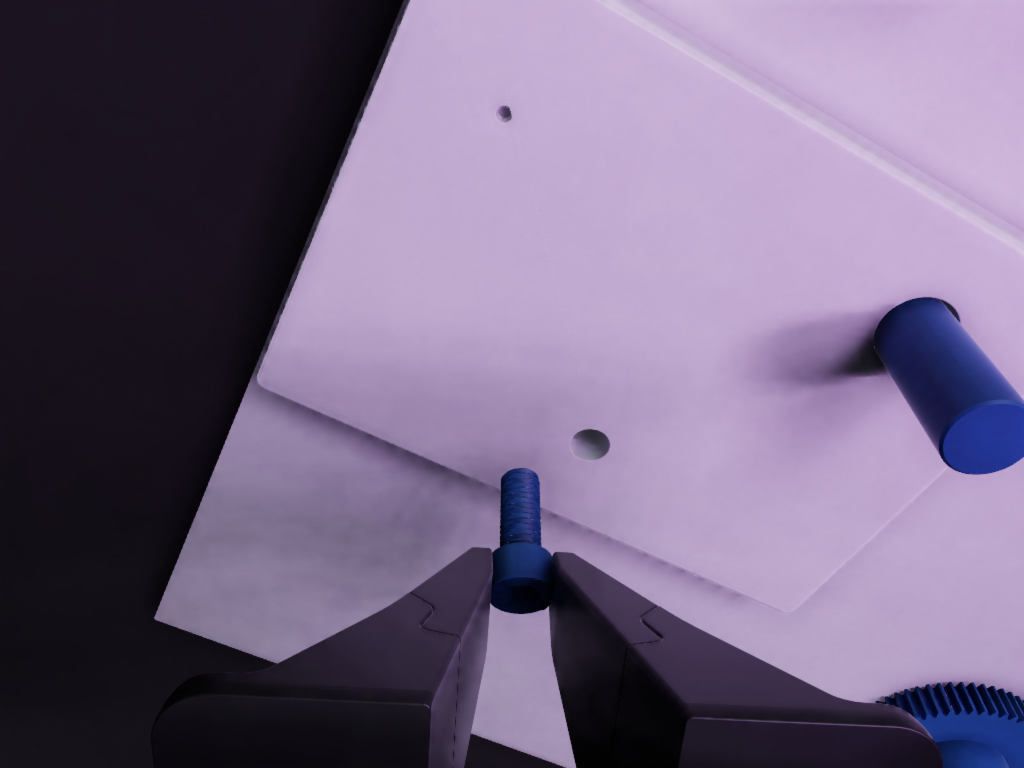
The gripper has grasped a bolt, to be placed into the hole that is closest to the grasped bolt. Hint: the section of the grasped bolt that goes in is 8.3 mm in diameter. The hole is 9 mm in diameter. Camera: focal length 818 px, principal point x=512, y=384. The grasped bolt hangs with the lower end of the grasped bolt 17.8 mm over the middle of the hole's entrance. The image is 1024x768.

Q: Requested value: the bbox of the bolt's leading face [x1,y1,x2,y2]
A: [500, 467, 539, 492]
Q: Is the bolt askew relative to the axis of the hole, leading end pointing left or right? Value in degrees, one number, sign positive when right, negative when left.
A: -4
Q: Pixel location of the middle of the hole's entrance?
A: x=589, y=445
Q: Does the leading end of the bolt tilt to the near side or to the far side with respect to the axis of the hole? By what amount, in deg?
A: near side, 10°
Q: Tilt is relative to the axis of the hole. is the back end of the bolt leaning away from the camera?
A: yes
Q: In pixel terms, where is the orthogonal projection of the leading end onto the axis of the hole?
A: x=591, y=496
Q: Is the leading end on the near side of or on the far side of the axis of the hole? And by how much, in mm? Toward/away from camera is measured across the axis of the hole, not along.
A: near side, 4 mm
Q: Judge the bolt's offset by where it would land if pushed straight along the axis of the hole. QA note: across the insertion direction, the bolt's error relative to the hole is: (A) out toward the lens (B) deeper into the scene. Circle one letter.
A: A
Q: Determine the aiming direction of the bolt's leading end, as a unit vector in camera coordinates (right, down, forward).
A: [-0.01, -0.69, 0.73]
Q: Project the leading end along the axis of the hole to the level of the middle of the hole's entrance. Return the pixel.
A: x=523, y=430
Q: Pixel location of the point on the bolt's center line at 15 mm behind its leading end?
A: x=521, y=538
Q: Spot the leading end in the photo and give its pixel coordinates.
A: x=520, y=480
